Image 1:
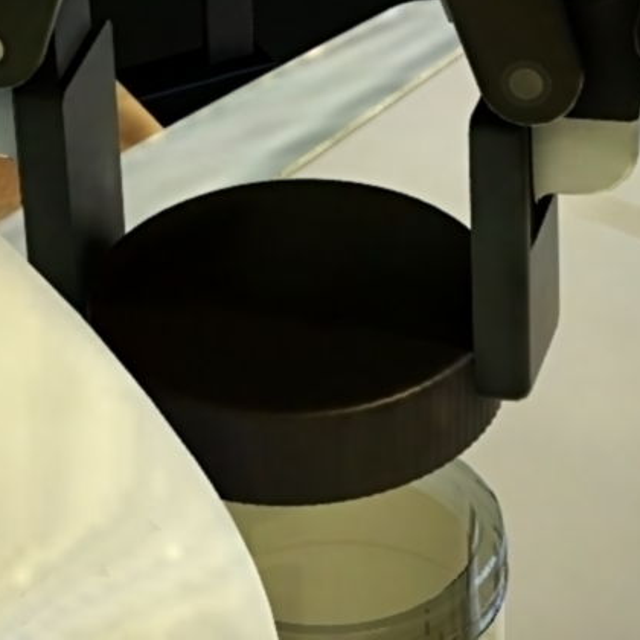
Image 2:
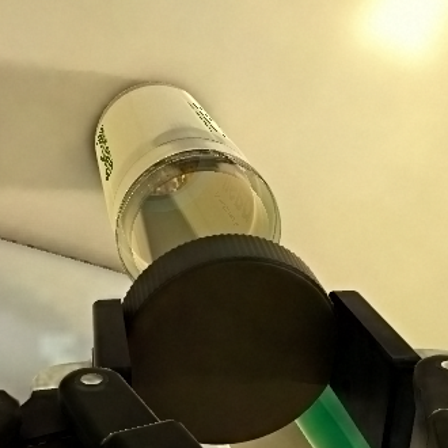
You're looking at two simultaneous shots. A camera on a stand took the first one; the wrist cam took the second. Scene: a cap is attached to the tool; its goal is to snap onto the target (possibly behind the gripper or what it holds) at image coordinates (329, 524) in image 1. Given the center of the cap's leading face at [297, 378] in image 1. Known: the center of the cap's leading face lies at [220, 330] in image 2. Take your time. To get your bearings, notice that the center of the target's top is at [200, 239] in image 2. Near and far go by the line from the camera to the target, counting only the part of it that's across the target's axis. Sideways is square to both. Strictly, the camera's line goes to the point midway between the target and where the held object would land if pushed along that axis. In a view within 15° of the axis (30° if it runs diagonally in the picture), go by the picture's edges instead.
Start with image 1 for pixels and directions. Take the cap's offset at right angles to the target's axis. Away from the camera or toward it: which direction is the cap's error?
Toward the camera.
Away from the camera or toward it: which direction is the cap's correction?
Away from the camera.
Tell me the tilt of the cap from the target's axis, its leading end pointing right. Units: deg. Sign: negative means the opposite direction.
0.8
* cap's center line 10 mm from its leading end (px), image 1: [294, 311]
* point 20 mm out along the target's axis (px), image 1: [325, 398]
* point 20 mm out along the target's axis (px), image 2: [216, 270]
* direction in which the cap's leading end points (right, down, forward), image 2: [-0.05, -0.47, 0.88]
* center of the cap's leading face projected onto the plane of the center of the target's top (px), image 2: [196, 275]
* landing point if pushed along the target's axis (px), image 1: [304, 576]
